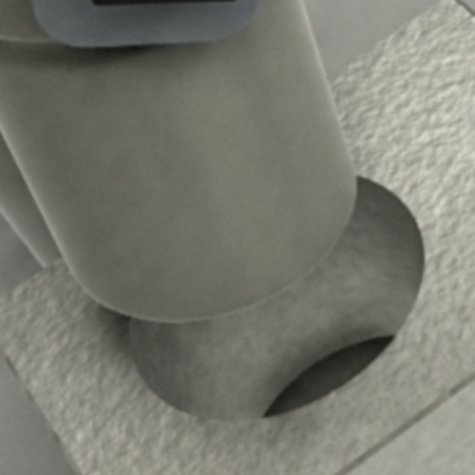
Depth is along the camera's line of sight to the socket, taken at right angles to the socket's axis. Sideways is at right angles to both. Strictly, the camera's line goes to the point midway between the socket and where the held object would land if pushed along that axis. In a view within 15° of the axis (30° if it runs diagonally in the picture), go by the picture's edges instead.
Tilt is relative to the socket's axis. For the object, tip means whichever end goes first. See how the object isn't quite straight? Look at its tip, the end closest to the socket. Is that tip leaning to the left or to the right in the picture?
Left

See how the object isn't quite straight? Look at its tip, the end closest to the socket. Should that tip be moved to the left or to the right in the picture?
Right

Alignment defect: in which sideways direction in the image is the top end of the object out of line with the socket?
Right

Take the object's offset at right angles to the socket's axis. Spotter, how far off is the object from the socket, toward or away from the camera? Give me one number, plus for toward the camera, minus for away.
-11.2 mm

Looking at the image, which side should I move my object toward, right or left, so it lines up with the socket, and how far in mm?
Right, 1.8 mm

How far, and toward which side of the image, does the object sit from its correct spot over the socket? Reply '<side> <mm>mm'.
left 1.8mm

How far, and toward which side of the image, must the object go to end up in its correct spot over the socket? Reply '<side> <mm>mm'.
right 1.8mm

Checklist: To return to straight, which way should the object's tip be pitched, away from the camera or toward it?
The tip should be pitched 2° away from the camera.
